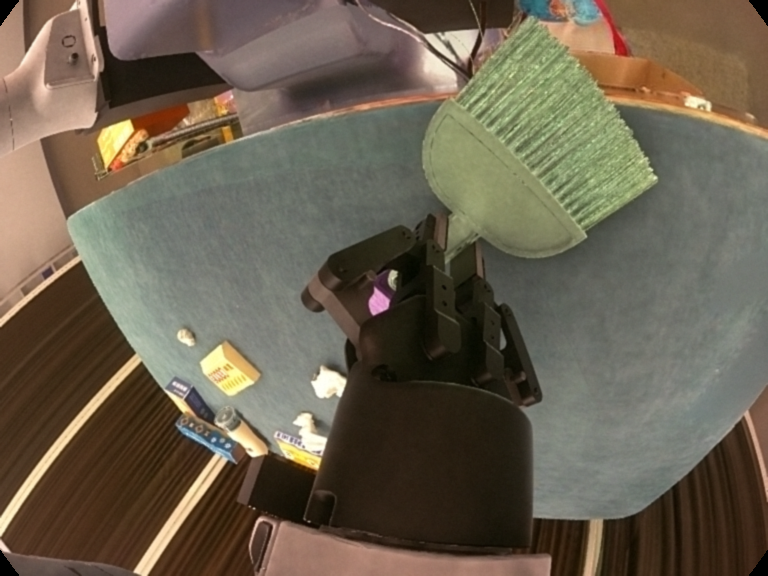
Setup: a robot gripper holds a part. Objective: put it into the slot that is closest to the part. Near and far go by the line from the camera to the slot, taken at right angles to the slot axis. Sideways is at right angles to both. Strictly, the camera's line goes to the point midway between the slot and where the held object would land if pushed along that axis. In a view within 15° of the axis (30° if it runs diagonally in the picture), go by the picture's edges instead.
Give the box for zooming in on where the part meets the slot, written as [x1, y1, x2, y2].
[340, 240, 440, 340]
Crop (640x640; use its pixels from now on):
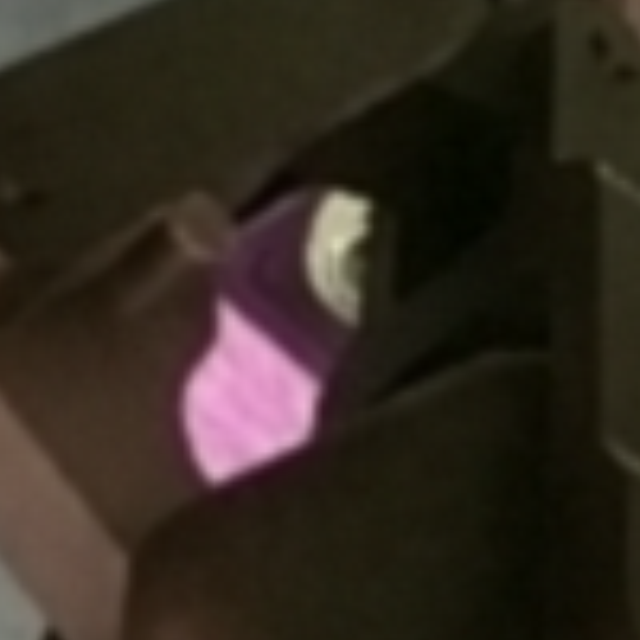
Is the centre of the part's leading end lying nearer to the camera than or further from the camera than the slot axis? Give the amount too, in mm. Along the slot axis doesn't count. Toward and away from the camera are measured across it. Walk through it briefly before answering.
Leading end at (346, 300), slot at (323, 324)
Gap along the axis ≈ 0.8 mm
Pushed straight in, it lands at (342, 303)
Its miss has a component of 27.1 px further from the camera
Scale that way ≈ 5.36 px/mm
Offset = 27.1 / 5.36 = 5.1 mm
So: Further, 5.1 mm
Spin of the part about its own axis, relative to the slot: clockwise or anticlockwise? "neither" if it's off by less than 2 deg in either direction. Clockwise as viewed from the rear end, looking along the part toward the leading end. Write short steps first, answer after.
Across its leading end, its midline runs from (310, 276) to (381, 323)
Matched to the slot, that would run from (313, 270) to (378, 329)
So it's rolled about 12° anticlockwise
So: Anticlockwise
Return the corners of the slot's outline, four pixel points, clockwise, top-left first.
(265, 245), (401, 365), (382, 403), (242, 280)
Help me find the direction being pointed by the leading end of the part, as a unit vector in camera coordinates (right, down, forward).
[-0.57, 0.50, 0.65]
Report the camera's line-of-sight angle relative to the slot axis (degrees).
51 deg
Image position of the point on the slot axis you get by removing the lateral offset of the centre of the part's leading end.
(327, 320)
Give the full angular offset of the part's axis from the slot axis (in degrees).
1 deg
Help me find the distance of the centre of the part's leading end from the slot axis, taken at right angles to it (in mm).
5.1 mm
